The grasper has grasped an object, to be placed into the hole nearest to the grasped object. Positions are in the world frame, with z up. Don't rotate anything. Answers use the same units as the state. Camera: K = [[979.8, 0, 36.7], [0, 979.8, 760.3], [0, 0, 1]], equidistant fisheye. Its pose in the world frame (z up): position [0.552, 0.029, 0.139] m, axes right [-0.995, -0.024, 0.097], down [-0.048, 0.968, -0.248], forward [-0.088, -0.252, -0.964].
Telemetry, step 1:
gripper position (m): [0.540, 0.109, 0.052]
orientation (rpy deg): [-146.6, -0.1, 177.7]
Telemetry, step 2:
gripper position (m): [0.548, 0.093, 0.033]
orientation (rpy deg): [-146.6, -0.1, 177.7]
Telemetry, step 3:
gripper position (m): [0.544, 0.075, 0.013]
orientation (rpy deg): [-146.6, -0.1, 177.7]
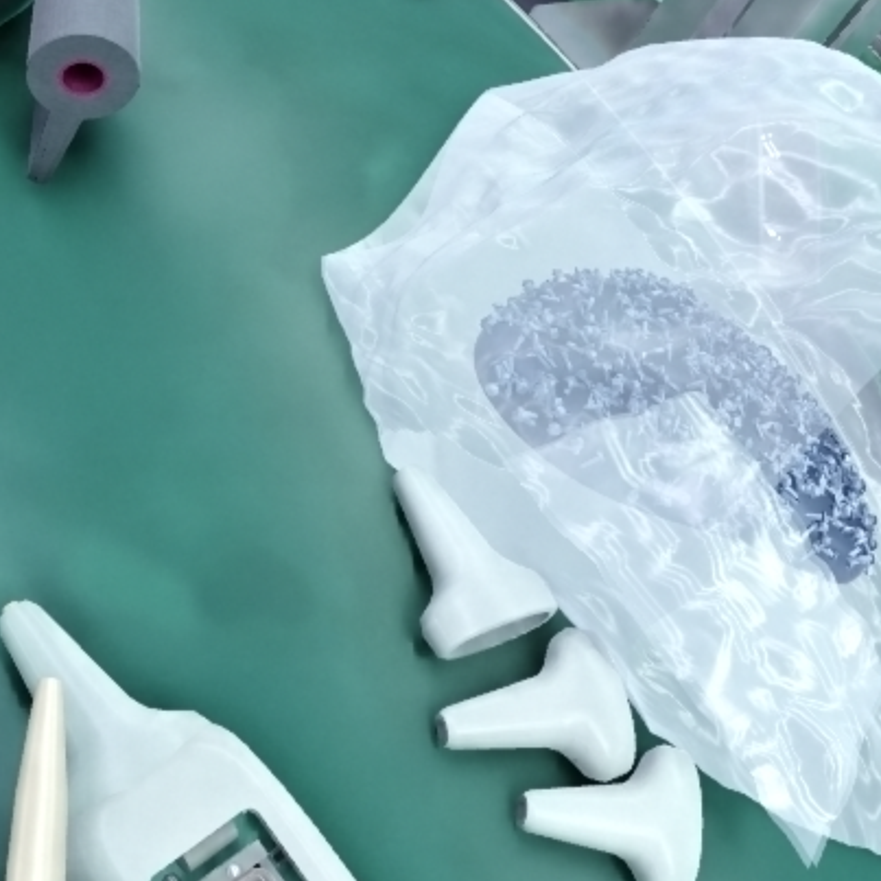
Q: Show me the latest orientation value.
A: [-146.6, -0.1, 177.7]
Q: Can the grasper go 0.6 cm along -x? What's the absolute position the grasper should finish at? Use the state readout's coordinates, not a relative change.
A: [0.538, 0.075, 0.013]
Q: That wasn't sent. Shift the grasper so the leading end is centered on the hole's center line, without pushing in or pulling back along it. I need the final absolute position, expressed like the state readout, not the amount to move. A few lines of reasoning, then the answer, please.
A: Now at [0.544, 0.075, 0.013]
Move by [-0.001, 0.000, -0.004]
x: 0.544 - 0.001 = 0.543
y: 0.075 + 0.000 = 0.075
z: 0.013 - 0.004 = 0.009
So: [0.543, 0.075, 0.009]
